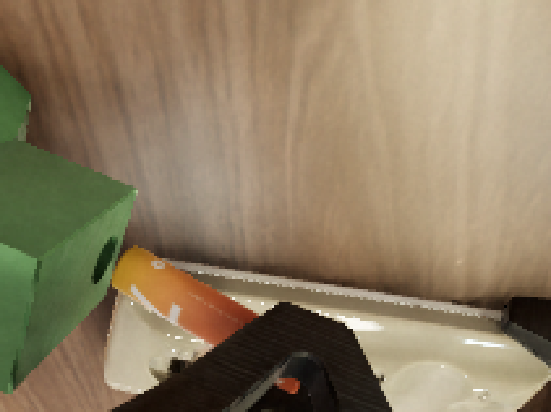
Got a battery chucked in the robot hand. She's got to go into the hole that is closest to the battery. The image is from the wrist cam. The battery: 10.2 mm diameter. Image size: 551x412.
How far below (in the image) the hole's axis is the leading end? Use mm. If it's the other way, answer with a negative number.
-0.5
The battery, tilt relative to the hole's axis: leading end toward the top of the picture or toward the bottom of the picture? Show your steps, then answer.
Leading end at (124, 265)
20 mm back along its center line: (205, 313)
If it were straight, that would be at (211, 304)
The difference has a component of 10.4 px toward the bottom of the picture
At about 4.92 px/mm, that's 10.4 / 4.92 = 2.1 mm
Its back end leans asin(2.1 / 20) = 6° that way, so its leading end points toward the top of the picture
Answer: Up
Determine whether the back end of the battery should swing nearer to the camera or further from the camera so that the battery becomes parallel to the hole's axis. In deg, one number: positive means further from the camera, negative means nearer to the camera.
7
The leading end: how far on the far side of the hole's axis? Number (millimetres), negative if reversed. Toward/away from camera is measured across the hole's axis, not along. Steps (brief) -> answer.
Leading end at (124, 265), hole at (104, 259)
Gap along the axis ≈ 3.6 mm
Pushed straight in, it lands at (109, 259)
Its miss has a component of 3.8 px further from the camera
Scale that way ≈ 1.15 px/mm
Offset = 3.8 / 1.15 = 3.3 mm
Answer: 3.3
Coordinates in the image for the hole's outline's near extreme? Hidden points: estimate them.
(98, 257)
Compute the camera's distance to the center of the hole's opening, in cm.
12.8 cm
